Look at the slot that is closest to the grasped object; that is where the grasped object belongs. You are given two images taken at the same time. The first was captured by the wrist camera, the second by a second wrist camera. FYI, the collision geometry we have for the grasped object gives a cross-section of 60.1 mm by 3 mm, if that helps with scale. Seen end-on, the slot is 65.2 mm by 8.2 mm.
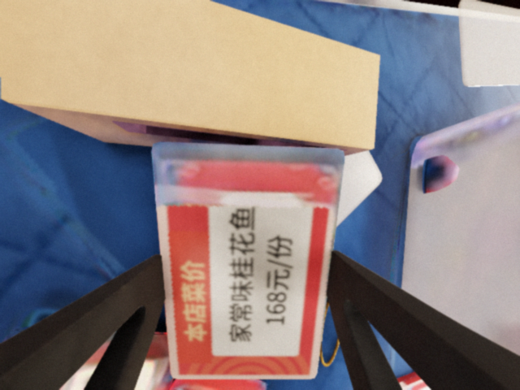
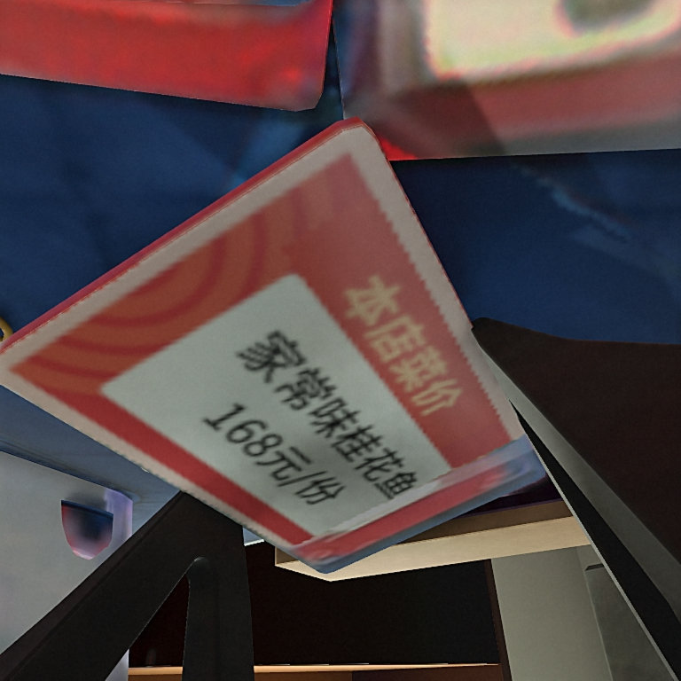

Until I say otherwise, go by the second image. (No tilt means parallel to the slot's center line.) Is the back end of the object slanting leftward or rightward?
It slants leftward.
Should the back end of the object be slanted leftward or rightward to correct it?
It should be slanted rightward.
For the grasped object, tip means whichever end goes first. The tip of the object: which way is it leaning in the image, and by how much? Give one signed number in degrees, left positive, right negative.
-3°
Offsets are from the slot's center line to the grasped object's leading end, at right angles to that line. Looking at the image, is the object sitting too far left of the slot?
No
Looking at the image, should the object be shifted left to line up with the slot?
Yes
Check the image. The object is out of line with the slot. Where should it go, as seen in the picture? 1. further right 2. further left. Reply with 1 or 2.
2
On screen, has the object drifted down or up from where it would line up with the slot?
Down
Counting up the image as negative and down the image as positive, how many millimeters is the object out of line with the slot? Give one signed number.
+5.1 mm
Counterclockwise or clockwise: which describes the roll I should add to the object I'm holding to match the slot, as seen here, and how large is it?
Clockwise, 14°.
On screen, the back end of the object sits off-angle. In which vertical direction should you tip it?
Down
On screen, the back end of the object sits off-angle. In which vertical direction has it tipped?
Up
